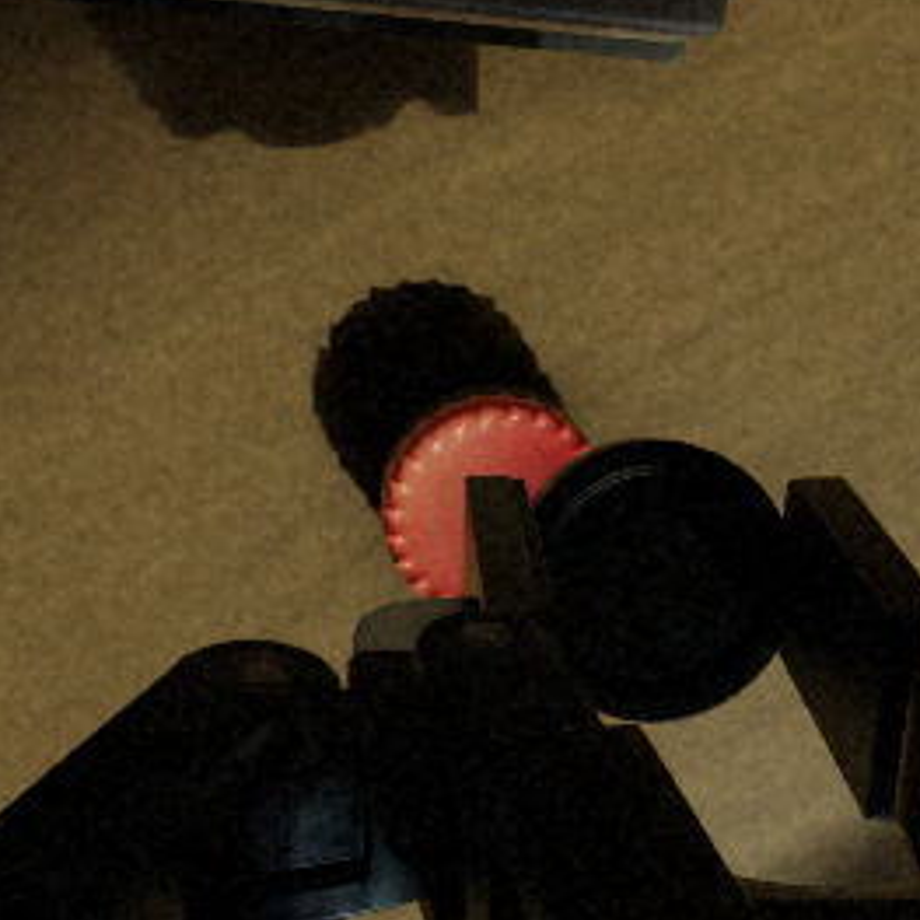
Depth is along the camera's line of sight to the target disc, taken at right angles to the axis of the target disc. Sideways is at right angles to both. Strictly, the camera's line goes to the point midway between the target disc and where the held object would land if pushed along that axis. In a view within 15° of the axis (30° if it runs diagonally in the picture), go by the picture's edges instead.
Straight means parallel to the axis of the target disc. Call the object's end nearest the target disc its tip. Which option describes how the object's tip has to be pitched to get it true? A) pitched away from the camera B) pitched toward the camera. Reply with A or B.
B

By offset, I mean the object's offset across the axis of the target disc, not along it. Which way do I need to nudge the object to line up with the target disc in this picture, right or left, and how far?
Left, 12.7 mm

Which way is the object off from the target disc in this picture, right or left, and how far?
Right, 12.7 mm

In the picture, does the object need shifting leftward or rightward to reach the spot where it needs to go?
It needs shifting leftward.
